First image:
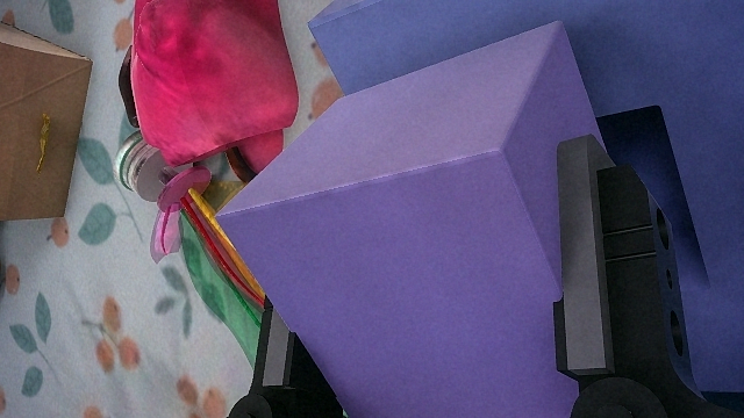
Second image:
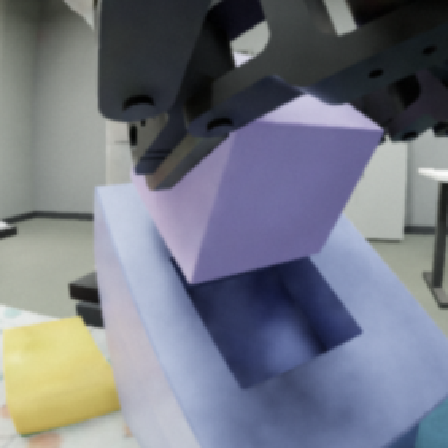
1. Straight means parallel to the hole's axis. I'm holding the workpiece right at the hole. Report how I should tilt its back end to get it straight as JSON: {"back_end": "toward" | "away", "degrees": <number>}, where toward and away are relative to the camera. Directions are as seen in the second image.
{"back_end": "toward", "degrees": 5}
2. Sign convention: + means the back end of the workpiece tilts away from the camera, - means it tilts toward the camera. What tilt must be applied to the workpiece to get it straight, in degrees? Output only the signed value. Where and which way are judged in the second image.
-5
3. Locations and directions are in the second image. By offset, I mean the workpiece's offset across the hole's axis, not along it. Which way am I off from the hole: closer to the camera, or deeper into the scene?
Deeper into the scene.
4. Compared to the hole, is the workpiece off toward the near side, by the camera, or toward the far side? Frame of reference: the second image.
Toward the far side, 14.1 mm.
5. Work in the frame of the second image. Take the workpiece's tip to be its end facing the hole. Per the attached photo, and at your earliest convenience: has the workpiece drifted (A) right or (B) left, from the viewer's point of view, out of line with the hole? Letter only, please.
B
